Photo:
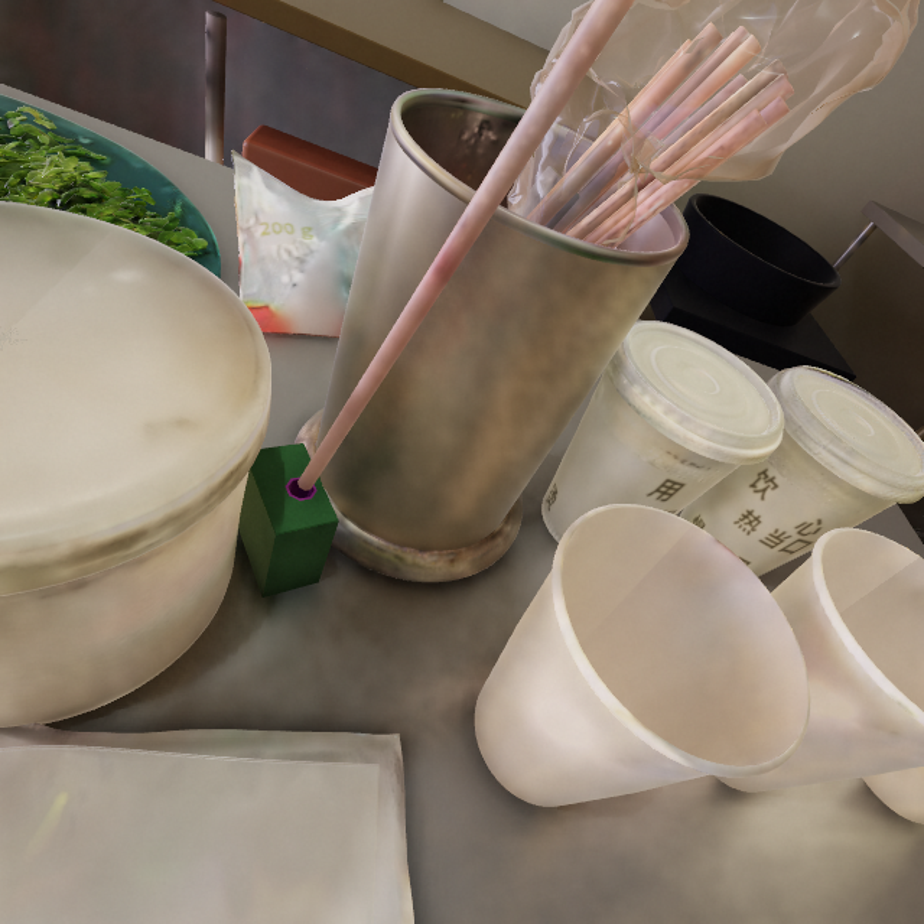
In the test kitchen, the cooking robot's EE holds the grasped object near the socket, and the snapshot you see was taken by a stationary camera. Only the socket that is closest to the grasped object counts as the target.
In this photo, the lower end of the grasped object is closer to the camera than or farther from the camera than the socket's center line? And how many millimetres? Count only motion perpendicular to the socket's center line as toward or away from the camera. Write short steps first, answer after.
Lower end at (305, 484), socket at (301, 488)
Gap along the axis ≈ 1.5 mm
Pushed straight in, it lands at (304, 486)
Its miss has a component of 2.5 px farther from the camera
Scale that way ≈ 2.12 px/mm
Offset = 2.5 / 2.12 = 1.2 mm
Answer: 1.2 mm farther

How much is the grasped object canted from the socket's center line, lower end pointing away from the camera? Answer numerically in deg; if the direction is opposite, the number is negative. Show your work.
Lower end at (305, 484)
50 mm back along its center line: (355, 405)
If it were straight, that would be at (330, 381)
The difference has a component of 14.2 px closer to the camera
At about 2.14 px/mm, that's 14.2 / 2.14 = 6.6 mm
Its top leans asin(6.6 / 50) = 8° that way, so its lower end points farther from the camera
Answer: 8

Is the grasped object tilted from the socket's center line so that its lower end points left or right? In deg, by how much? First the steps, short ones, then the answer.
Lower end at (305, 484)
50 mm back along its center line: (355, 405)
If it were straight, that would be at (330, 381)
The difference has a component of 29.7 px right
At about 3.37 px/mm, that's 29.7 / 3.37 = 8.8 mm
Its top leans asin(8.8 / 50) = 10° that way, so its lower end points left
Answer: 10 degrees left

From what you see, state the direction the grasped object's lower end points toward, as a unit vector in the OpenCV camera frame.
[-0.50, 0.50, 0.71]

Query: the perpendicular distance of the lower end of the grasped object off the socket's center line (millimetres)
1.5
